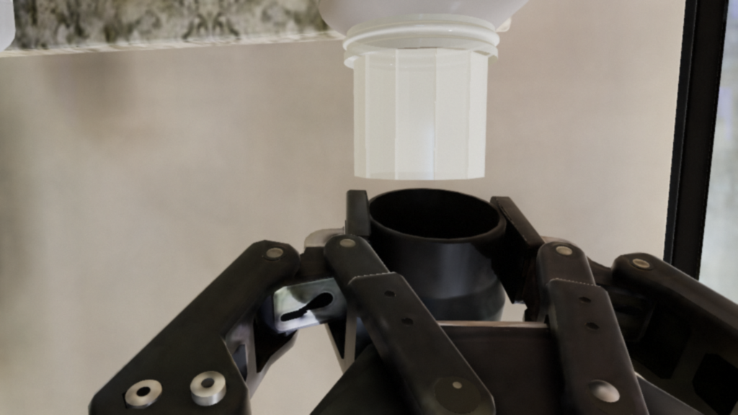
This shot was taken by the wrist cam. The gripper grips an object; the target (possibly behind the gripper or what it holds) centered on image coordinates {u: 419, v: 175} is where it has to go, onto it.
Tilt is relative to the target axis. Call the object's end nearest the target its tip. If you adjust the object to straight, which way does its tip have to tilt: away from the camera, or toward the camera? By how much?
Away from the camera, 14 degrees
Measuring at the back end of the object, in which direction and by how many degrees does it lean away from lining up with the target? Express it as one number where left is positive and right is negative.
+3°
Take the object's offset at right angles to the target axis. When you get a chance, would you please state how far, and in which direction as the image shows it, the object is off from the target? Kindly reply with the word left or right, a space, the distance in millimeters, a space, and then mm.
right 4.8 mm
